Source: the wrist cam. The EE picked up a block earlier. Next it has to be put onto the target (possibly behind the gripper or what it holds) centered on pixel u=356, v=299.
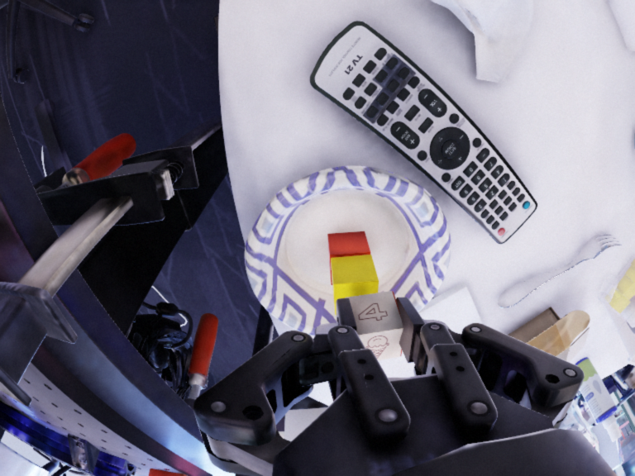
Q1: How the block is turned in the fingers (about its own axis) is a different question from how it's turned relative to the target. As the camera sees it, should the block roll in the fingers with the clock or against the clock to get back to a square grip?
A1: with the clock
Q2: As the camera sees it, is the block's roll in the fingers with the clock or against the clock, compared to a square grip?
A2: against the clock
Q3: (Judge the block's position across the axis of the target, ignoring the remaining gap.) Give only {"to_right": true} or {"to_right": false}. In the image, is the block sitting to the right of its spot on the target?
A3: {"to_right": true}
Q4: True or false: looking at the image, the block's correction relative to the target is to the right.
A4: False
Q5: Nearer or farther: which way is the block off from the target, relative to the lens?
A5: Nearer
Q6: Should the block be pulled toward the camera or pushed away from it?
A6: pushed
